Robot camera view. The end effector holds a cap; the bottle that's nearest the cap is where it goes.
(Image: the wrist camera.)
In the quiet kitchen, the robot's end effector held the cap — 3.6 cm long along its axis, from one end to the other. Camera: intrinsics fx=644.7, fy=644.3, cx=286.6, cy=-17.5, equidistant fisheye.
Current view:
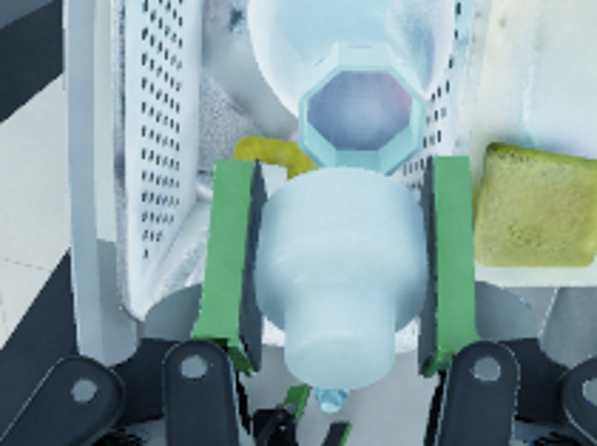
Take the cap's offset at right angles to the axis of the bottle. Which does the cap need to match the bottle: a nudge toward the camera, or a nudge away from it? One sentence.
It needs a nudge toward the camera.
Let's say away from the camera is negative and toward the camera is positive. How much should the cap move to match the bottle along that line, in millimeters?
+18.8 mm
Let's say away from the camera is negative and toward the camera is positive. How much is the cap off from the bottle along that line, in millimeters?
-18.8 mm
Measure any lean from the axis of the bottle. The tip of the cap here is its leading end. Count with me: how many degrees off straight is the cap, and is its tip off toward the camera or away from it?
11 degrees, toward the camera.
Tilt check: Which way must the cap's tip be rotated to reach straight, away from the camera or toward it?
The tip must be rotated 11° away from the camera.
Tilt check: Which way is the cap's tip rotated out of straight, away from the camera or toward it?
The tip is rotated 11° toward the camera.
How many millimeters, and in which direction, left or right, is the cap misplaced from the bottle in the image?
5.1 mm, left
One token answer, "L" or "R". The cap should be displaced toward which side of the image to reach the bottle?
R
